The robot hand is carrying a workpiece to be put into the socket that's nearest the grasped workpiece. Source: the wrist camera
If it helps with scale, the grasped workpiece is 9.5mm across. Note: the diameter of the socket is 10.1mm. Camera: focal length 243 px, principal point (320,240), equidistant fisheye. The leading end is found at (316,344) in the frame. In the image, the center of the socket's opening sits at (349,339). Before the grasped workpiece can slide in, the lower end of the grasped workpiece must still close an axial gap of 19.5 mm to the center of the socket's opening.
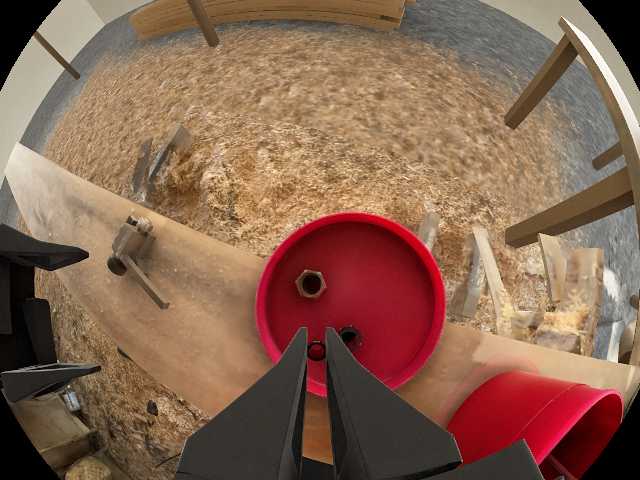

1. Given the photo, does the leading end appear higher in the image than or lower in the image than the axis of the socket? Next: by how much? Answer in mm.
higher, 1.7 mm
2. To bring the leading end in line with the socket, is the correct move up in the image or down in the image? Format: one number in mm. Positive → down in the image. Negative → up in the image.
+1.7
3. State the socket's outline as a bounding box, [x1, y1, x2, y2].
[340, 331, 358, 348]
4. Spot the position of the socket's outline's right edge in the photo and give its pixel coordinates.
(358,339)
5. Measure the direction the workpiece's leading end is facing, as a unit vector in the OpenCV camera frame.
[-0.02, 0.20, 0.98]
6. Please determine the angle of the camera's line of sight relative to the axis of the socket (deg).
12 deg
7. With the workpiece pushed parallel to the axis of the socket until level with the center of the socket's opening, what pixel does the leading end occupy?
(319,337)
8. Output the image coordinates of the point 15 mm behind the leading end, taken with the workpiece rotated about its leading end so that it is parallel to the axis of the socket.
(313,351)
